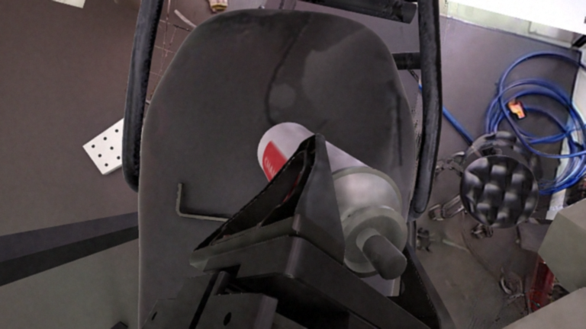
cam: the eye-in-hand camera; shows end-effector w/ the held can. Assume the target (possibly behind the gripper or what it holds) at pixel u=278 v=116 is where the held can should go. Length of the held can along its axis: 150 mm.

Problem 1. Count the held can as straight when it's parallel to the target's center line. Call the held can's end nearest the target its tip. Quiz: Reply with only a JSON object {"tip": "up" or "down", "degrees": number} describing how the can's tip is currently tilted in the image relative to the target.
{"tip": "up", "degrees": 22.1}
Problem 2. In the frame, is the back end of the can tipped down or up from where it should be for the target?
down
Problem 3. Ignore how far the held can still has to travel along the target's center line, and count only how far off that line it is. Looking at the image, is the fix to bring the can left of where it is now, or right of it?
The fix is to bring it left.
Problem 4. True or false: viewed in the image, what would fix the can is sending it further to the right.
False
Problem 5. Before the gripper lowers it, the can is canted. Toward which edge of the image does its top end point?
Right
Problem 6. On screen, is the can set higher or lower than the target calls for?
lower
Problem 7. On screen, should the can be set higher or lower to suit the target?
higher
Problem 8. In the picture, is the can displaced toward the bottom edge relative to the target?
Yes
